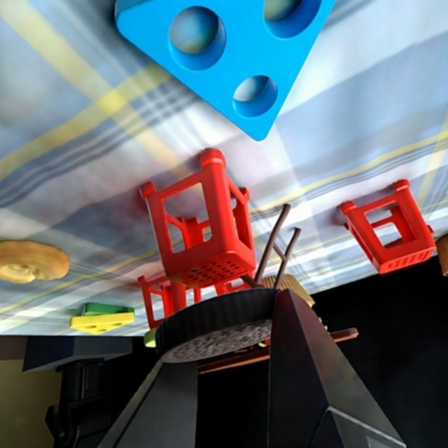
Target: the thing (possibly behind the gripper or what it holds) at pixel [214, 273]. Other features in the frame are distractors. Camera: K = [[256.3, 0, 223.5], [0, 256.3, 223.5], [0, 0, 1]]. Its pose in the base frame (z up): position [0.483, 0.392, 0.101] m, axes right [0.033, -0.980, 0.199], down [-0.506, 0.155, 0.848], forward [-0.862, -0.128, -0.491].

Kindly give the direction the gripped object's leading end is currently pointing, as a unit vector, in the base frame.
[-0.07, 0.05, -1.00]
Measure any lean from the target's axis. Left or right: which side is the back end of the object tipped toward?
Right
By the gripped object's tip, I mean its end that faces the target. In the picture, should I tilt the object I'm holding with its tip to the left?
No
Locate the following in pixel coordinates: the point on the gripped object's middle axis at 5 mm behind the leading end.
(228, 330)
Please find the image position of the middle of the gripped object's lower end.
(224, 315)
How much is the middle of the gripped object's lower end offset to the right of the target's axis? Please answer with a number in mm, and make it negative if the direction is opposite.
0.7
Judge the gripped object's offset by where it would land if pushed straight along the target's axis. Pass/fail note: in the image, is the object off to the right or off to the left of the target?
Off to the right
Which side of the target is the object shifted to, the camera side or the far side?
The camera side, 6.0 mm.
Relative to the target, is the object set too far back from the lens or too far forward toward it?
Too far forward toward the lens, 6.0 mm.
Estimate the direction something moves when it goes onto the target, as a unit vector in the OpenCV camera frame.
[-0.20, -0.85, 0.49]
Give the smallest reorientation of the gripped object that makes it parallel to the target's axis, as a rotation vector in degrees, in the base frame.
[-3, -4, 0]
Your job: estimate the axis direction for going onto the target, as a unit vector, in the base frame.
[0.00, 0.00, -1.00]
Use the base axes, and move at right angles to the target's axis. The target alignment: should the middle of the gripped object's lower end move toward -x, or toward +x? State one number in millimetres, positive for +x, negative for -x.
-6.0
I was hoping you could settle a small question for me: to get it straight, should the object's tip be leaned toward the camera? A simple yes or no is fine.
Yes
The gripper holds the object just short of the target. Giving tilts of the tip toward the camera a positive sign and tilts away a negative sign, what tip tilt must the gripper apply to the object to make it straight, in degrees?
+4°
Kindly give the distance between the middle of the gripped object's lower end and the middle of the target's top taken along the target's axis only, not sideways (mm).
17.0 mm
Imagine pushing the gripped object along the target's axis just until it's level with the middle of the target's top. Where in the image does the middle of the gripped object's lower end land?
(215, 267)
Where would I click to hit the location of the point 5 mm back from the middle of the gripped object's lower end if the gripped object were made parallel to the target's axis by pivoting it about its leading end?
(227, 331)
